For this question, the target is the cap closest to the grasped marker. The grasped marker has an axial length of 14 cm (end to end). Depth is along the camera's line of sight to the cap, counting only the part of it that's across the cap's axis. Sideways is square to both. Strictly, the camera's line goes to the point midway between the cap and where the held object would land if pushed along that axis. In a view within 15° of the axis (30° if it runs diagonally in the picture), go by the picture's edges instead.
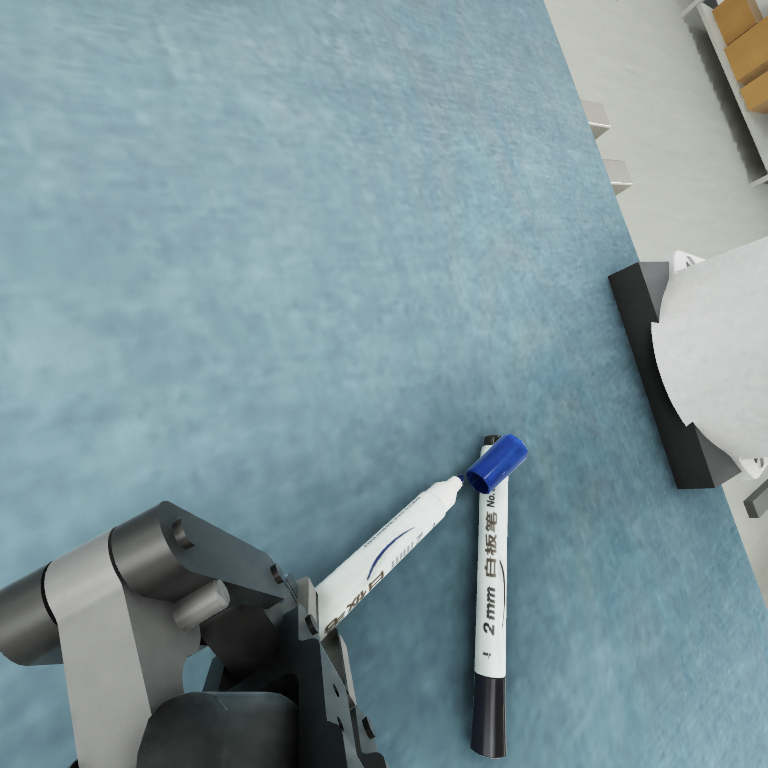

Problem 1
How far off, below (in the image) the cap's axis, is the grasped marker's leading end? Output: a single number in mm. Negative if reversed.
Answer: -7.0
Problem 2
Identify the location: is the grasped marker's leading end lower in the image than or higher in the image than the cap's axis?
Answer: higher
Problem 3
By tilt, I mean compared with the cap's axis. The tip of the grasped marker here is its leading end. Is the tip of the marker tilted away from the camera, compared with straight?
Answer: Yes
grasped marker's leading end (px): [463, 475]
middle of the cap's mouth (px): [477, 482]
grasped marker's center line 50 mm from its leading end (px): [399, 536]
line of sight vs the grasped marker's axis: 48°
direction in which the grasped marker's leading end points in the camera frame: [0.65, -0.38, 0.66]
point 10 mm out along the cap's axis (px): [464, 495]
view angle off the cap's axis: 63°
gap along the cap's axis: 2.4 mm
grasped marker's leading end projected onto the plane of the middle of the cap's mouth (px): [466, 472]
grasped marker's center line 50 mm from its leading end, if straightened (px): [390, 544]
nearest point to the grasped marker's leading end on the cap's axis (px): [474, 485]
